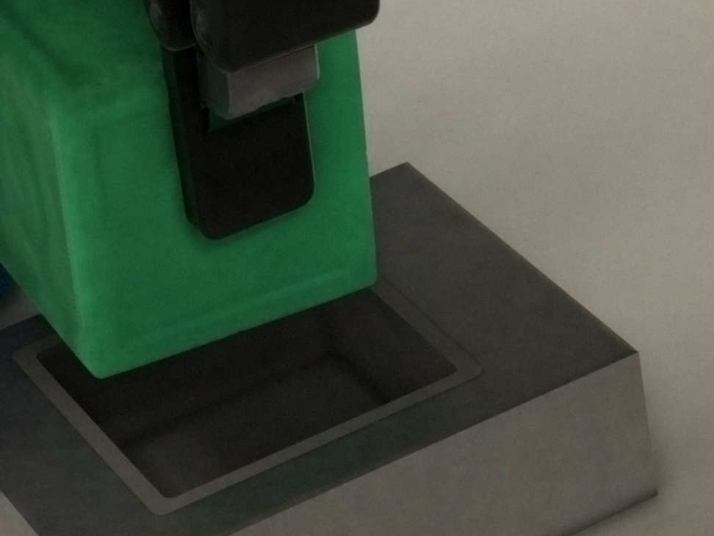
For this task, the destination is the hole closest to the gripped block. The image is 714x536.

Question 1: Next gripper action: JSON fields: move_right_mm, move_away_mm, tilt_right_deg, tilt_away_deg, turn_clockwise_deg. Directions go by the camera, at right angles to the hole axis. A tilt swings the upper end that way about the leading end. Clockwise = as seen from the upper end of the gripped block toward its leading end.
{"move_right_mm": 7.6, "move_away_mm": -15.4, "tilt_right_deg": -4, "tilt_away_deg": 1, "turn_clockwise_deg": -2}

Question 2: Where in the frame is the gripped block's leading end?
(177, 264)

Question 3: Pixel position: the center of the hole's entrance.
(243, 361)

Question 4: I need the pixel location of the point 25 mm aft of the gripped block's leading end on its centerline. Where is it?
(161, 143)

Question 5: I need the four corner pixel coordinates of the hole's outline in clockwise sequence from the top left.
(32, 353), (312, 236), (462, 370), (165, 501)

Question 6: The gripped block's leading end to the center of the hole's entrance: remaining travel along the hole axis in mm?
13 mm

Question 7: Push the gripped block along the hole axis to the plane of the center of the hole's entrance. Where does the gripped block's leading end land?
(190, 324)

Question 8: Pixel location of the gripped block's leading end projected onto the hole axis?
(230, 301)
